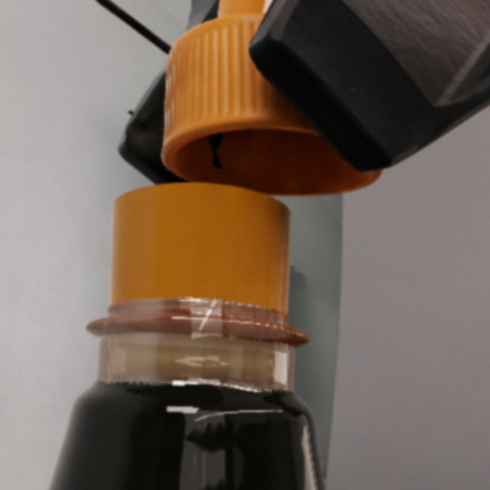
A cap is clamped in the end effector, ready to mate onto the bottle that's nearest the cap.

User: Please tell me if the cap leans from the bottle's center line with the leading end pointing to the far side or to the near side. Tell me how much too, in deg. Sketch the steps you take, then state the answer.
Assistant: Leading end at (272, 166)
10 mm back along its center line: (271, 110)
If it were straight, that would be at (272, 111)
The difference has a component of 0.5 px to the near side
At about 2.78 px/mm, that's 0.5 / 2.78 = 0.2 mm
Its upper end leans asin(0.2 / 10) = 1° that way, so its leading end points to the far side
So: far side, 1°
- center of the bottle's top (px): (201, 210)
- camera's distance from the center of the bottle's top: 8.8 cm
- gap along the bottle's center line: 8.2 mm
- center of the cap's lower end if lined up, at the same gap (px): (202, 162)
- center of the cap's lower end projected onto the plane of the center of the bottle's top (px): (272, 214)
